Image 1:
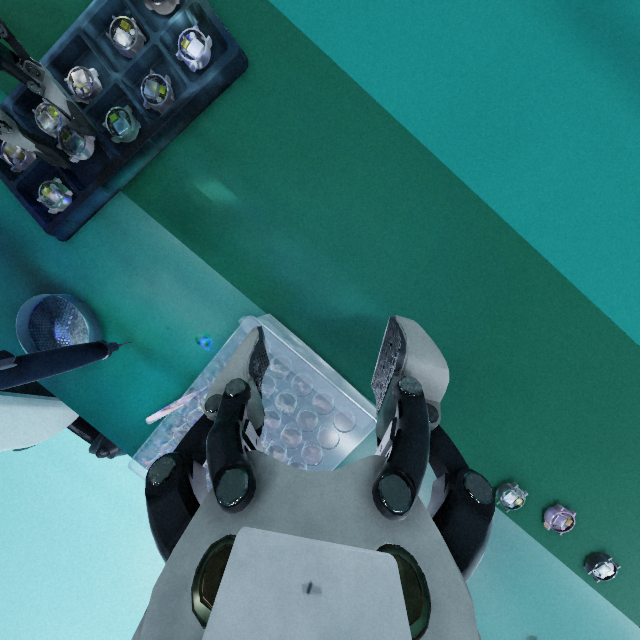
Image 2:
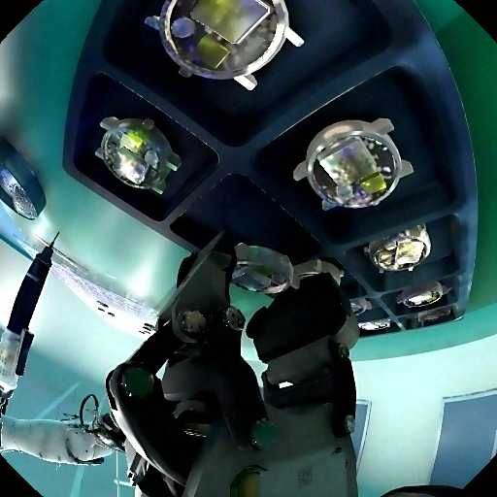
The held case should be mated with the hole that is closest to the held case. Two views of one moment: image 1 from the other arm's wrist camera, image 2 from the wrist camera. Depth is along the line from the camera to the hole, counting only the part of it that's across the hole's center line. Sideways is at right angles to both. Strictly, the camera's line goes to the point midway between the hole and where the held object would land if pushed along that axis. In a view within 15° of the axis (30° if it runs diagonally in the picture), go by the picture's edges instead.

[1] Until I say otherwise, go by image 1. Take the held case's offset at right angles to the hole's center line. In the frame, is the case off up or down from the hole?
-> up

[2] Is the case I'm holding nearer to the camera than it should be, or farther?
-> It's nearer than it should be.

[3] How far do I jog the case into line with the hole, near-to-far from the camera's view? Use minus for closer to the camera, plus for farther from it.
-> +6.2 mm

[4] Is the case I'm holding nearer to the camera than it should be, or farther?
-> It's nearer than it should be.
